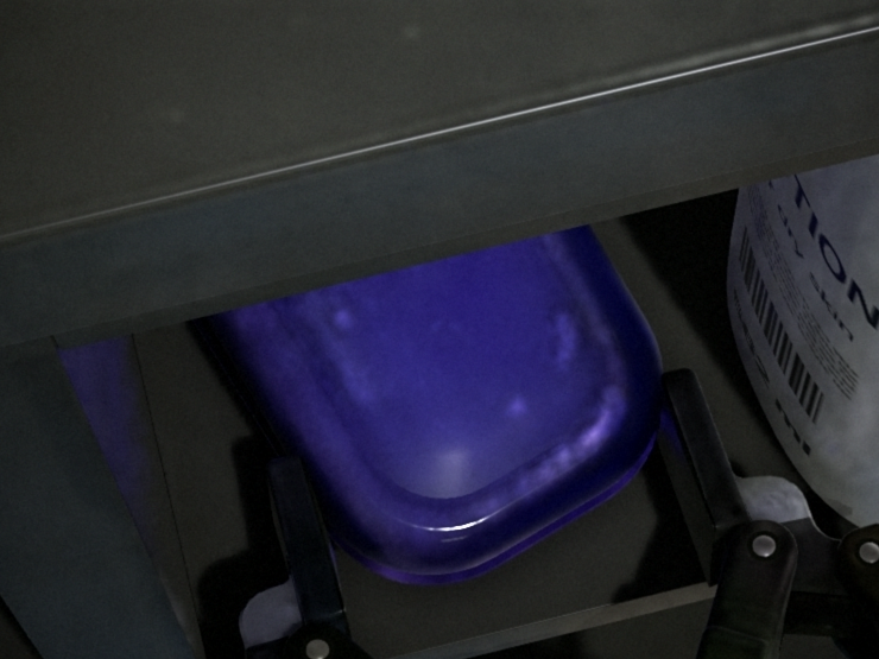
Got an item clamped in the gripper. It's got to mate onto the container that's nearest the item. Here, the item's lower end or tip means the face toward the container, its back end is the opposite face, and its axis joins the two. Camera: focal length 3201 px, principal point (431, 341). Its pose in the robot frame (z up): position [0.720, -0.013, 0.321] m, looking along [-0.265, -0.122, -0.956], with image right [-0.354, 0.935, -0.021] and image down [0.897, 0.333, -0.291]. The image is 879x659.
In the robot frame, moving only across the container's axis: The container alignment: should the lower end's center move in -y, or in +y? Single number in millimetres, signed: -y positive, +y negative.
+0.8
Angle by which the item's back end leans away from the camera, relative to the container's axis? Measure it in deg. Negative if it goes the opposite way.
-14
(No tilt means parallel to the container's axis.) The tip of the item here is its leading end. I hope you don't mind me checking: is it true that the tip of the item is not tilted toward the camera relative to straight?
Yes
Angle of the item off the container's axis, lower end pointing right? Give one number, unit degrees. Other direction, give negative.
-6
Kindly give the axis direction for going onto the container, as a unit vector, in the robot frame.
[0.00, 0.00, -1.00]
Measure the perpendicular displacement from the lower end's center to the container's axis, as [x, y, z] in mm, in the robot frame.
[0.0, -0.8, 0.0]
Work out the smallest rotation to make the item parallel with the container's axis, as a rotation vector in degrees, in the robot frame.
[12, -10, 0]
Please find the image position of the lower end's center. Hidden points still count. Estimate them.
(402, 277)
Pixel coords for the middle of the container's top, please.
(400, 300)
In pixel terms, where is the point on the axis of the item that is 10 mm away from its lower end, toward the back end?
(407, 273)
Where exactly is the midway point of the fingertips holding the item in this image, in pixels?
(469, 404)
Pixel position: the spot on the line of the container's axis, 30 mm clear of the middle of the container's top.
(395, 251)
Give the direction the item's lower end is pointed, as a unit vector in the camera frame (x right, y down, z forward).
[-0.11, 0.06, 0.99]
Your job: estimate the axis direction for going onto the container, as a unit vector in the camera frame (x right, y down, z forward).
[0.02, 0.29, 0.96]
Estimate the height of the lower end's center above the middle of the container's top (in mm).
15.1 mm
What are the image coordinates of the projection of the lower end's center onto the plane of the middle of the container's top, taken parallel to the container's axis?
(404, 301)
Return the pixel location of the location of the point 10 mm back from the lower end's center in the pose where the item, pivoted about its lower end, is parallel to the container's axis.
(400, 261)
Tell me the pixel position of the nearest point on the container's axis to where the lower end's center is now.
(398, 276)
